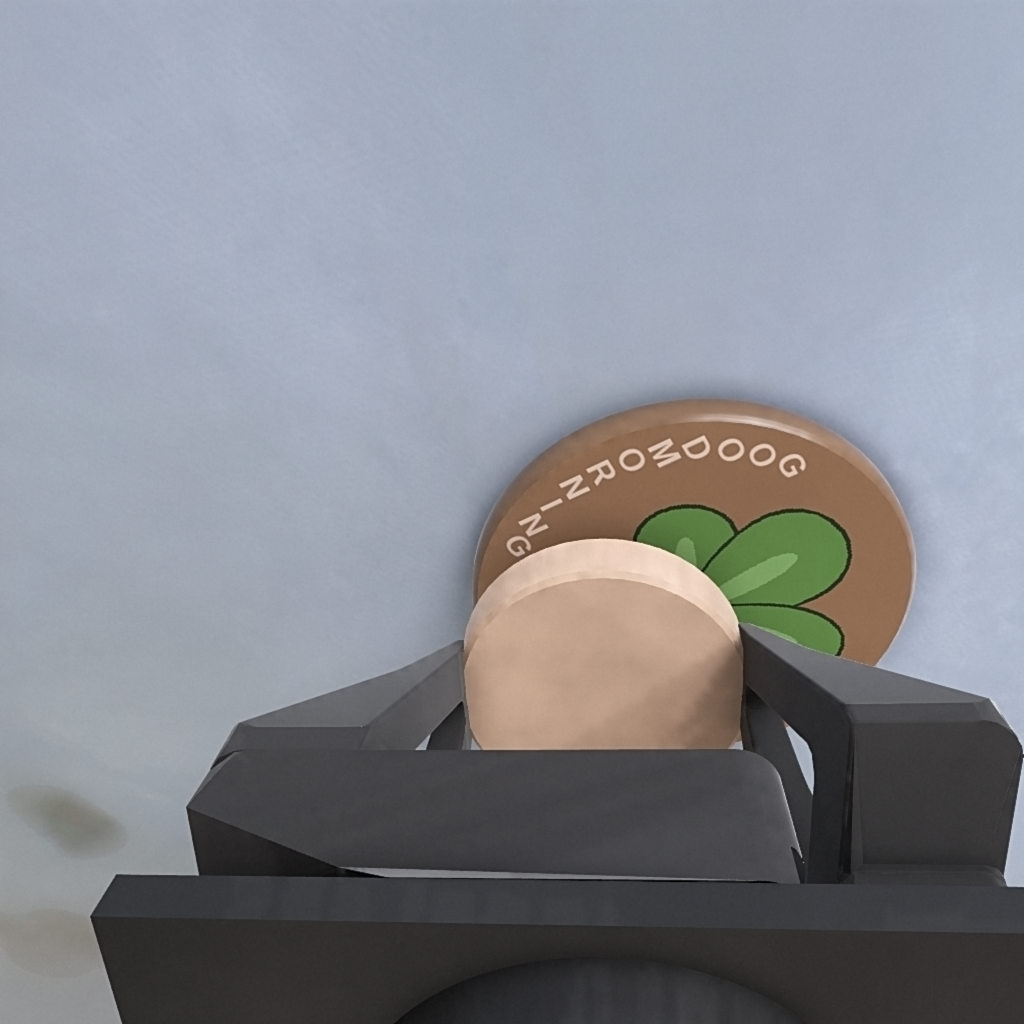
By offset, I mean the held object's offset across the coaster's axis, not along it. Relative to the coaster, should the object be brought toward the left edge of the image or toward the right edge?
It should be brought toward the right edge.
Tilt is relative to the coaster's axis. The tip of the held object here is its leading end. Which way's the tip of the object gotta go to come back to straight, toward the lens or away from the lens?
Toward
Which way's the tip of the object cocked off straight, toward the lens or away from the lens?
Away
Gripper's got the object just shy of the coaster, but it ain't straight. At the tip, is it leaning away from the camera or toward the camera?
Away
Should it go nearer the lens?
No
